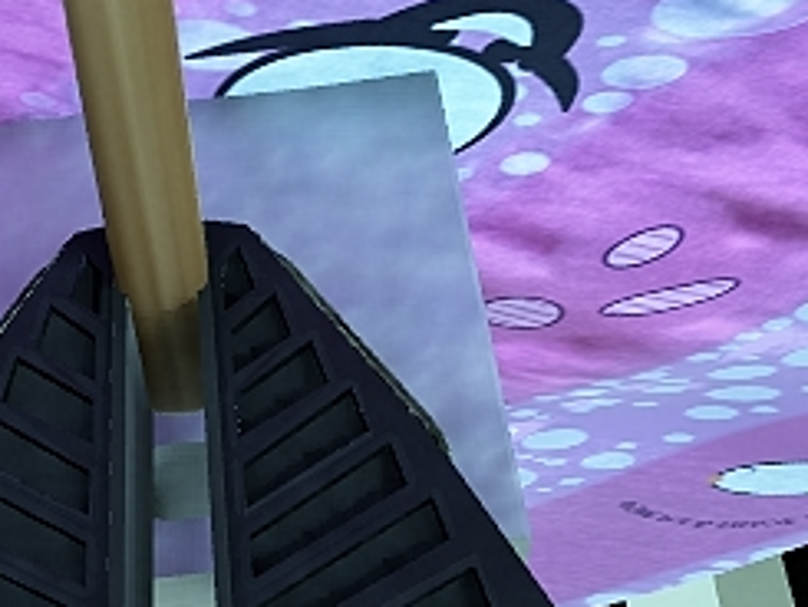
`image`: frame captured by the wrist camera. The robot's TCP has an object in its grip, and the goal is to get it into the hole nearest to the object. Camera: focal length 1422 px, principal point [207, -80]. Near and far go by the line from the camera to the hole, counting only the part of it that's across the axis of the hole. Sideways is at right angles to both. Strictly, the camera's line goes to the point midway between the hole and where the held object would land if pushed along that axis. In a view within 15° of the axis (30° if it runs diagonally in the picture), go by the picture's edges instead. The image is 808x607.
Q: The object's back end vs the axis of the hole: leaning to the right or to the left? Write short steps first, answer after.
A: Leading end at [181, 395]
50 mm back along its center line: [135, 95]
If it were straight, that would be at [68, 142]
The difference has a component of 81.8 px to the right
At about 15.41 px/mm, that's 81.8 / 15.41 = 5.3 mm
Its back end leans asin(5.3 / 50) = 6° that way, so its leading end points to the left
So: Right
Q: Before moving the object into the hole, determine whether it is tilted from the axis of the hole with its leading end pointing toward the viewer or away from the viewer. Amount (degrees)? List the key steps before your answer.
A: If it were straight, the object would be seen about 20° from end-on
It's seen about 22° from end-on
Its back end leans 22 - 20 = 2° away from the viewer, so its leading end points toward the viewer
So: 2° toward
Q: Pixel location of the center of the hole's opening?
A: [182, 480]
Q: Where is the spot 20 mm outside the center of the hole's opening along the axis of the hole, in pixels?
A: [151, 422]
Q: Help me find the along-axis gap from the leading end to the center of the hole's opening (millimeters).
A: 25.6
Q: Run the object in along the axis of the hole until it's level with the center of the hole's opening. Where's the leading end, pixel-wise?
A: [217, 474]
